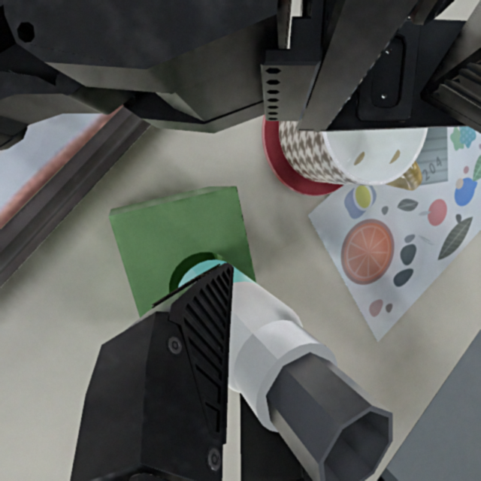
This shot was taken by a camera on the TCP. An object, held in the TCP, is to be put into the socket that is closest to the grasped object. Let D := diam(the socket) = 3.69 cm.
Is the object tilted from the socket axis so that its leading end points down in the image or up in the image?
Up
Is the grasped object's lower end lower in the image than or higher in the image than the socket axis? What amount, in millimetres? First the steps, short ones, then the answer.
Leading end at (209, 291), socket at (204, 285)
Gap along the axis ≈ 5.5 mm
Pushed straight in, it lands at (206, 288)
Its miss has a component of 3.0 px down in the image
Scale that way ≈ 1.79 px/mm
Offset = 3.0 / 1.79 = 1.7 mm
Answer: 1.7 mm lower
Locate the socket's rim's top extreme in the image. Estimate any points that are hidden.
(203, 251)
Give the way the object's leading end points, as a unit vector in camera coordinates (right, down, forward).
[-0.44, -0.23, 0.87]
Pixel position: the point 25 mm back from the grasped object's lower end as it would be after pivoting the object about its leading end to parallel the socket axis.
(223, 308)
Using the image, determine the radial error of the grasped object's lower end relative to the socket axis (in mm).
2.2
